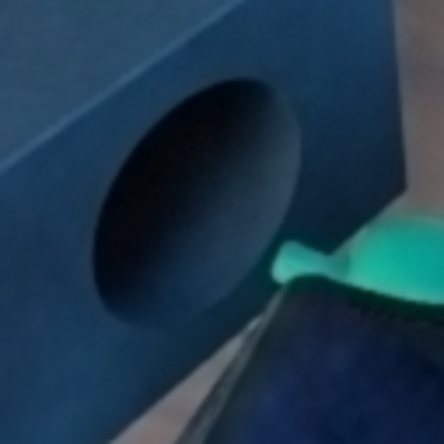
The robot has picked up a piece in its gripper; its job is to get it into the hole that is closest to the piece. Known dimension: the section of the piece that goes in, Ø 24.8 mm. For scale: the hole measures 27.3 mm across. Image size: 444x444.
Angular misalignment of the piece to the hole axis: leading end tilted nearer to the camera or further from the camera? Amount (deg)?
nearer, 35 deg
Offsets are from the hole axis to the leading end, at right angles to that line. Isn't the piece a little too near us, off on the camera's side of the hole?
No
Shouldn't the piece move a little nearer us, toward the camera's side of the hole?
Yes
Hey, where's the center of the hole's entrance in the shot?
(202, 207)
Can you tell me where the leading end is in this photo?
(276, 258)
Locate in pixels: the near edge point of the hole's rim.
(126, 158)
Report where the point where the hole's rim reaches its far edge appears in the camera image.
(266, 249)
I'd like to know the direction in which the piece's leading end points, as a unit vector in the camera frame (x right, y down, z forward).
[-0.90, -0.38, -0.22]
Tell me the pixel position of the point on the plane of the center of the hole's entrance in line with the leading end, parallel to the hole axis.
(254, 243)
